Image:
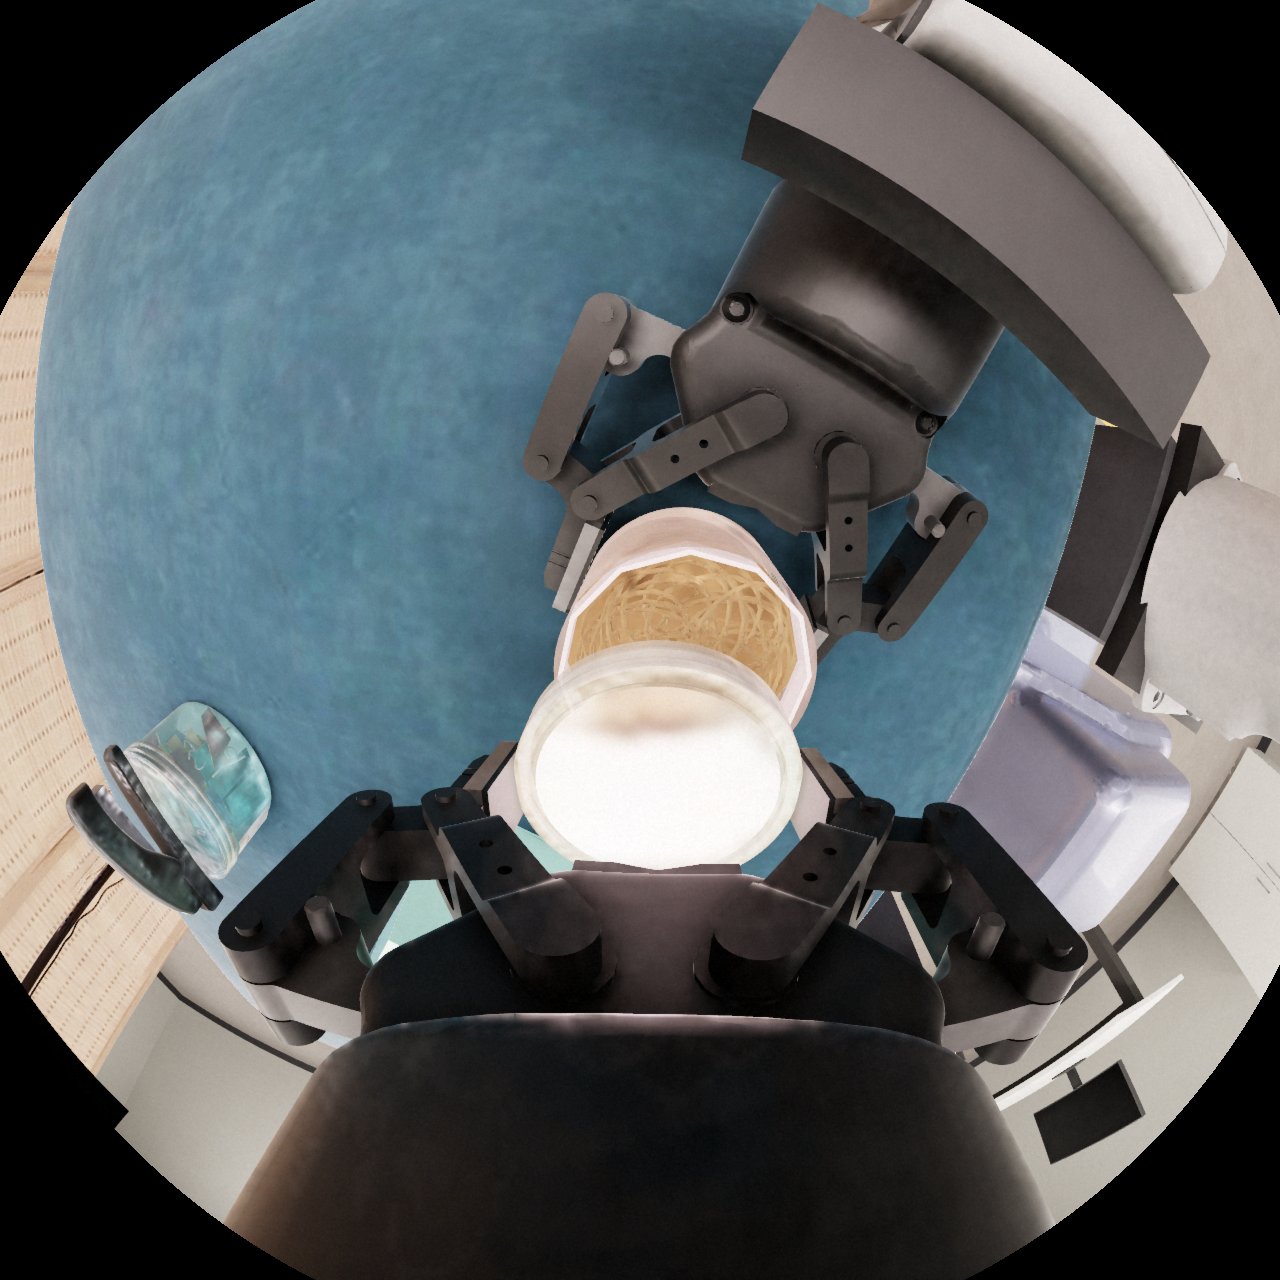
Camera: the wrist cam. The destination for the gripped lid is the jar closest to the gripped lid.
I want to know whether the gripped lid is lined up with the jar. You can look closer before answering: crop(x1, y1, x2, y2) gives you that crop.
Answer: crop(420, 420, 950, 950)
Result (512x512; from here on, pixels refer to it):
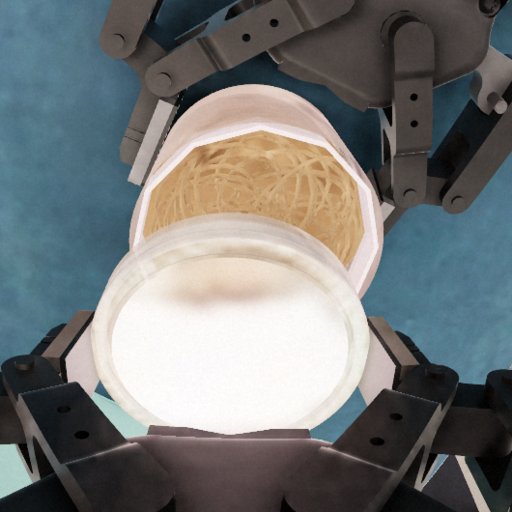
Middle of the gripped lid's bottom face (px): [230, 332]
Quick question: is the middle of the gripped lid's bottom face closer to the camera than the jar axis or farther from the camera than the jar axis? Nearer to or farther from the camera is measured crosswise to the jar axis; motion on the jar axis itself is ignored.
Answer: Farther
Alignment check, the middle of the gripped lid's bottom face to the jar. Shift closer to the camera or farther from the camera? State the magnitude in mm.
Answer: Closer, 26.2 mm
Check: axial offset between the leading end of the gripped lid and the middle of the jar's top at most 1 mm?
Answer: No
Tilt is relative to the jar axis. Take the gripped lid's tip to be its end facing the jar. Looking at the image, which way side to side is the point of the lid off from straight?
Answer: Right
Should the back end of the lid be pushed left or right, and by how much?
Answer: Right, 2°
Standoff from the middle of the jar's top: 6.2 mm
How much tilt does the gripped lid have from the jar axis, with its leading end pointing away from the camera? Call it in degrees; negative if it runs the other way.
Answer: 0
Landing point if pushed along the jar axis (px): [229, 321]
